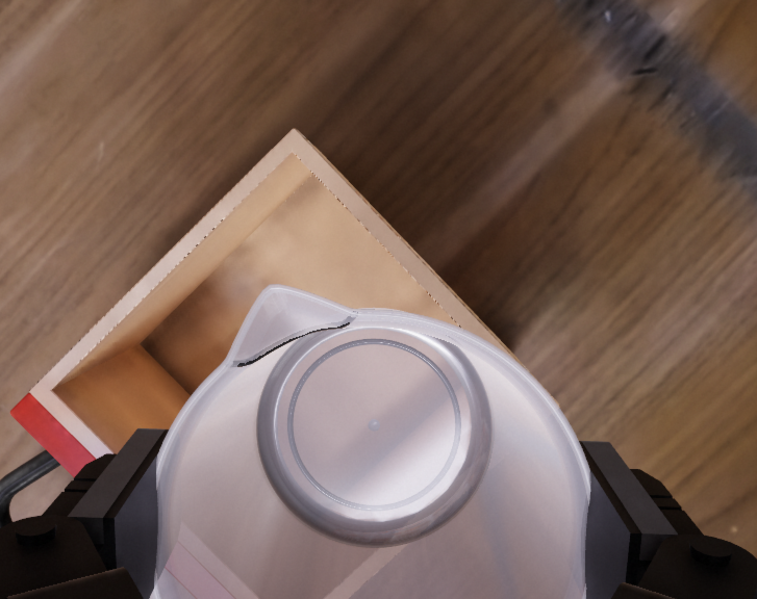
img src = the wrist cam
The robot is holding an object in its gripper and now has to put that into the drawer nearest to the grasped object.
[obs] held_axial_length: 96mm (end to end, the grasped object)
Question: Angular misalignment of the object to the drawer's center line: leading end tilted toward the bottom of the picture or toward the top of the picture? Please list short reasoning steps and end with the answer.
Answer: Leading end at [374, 424]
50 mm back along its center line: [372, 468]
If it were straight, that would be at [370, 482]
The difference has a component of 14.4 px toward the top of the picture
At about 4.36 px/mm, that's 14.4 / 4.36 = 3.3 mm
Its rear end leans asin(3.3 / 50) = 4° that way, so its leading end points toward the bottom of the picture
Answer: down
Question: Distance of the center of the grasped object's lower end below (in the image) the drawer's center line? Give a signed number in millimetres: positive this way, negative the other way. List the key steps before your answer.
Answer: Leading end at [374, 424], drawer at [290, 397]
Gap along the axis ≈ 9.2 mm
Pushed straight in, it lands at [374, 416]
Its miss has a component of 17.9 px toward the bottom of the picture
Scale that way ≈ 3.31 px/mm
Offset = 17.9 / 3.31 = 5.4 mm
Answer: 5.4
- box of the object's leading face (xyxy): [269, 319, 479, 528]
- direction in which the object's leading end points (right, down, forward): [0.03, -0.04, 1.00]
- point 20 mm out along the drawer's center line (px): [282, 414]
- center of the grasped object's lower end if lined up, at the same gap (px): [287, 405]
